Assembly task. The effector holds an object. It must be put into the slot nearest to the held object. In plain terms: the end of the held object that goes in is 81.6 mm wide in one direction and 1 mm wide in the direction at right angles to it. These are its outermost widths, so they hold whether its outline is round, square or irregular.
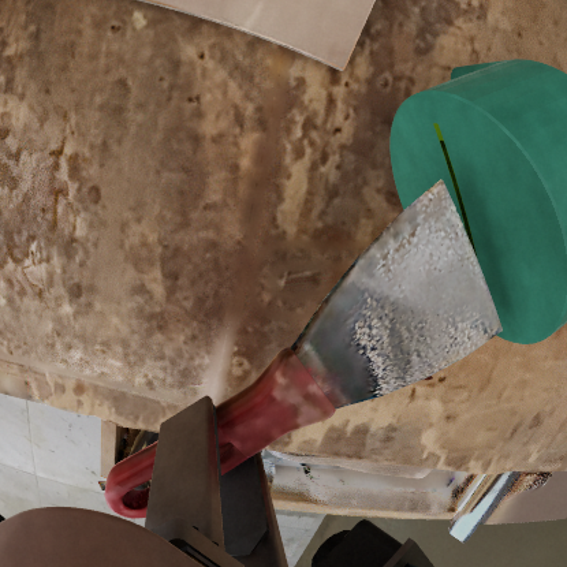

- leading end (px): [477, 261]
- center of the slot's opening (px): [466, 224]
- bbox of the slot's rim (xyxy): [442, 140, 483, 297]
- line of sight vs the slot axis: 60°
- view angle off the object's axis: 68°
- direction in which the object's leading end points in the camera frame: [0.81, -0.57, -0.11]
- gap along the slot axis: 14 mm
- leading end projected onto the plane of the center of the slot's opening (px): [500, 247]
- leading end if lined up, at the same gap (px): [444, 236]
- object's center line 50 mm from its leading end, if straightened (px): [383, 317]

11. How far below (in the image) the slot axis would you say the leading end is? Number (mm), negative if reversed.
17

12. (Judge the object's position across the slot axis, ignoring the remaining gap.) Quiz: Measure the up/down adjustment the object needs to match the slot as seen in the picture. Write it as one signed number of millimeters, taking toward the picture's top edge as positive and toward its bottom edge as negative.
+17 mm

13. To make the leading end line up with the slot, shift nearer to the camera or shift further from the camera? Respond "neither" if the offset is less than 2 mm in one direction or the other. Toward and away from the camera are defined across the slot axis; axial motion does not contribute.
further

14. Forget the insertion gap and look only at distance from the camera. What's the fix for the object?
Move it away from the camera.

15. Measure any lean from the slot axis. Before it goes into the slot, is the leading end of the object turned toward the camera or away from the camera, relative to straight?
toward

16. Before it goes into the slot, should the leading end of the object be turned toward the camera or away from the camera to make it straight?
away
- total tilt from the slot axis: 9°
